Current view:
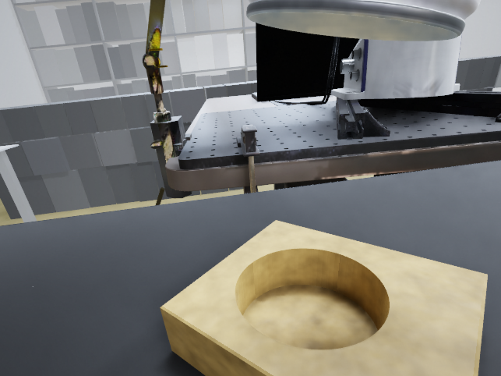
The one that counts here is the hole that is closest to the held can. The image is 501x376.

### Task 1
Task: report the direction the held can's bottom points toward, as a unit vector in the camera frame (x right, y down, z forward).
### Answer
[-0.10, 0.86, 0.50]
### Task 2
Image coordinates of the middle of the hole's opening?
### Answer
(307, 287)
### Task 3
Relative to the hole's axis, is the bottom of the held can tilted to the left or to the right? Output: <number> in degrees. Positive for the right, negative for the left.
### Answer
-11
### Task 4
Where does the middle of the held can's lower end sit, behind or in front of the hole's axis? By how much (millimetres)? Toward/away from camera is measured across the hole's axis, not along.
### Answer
Behind, 8 mm
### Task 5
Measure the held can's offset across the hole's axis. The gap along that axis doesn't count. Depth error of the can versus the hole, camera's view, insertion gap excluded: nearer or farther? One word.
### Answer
farther
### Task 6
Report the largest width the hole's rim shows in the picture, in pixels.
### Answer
155 px
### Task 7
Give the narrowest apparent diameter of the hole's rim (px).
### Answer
100 px
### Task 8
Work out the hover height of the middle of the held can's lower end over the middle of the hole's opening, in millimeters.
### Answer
91 mm
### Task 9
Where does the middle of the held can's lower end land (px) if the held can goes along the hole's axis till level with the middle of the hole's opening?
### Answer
(327, 278)
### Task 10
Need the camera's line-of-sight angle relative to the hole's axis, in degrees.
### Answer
50°
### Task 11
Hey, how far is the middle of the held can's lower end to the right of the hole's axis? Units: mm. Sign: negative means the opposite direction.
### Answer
8
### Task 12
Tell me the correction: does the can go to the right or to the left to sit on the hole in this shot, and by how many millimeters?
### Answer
To the left, 8 millimeters
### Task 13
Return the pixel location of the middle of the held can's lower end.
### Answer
(344, 29)
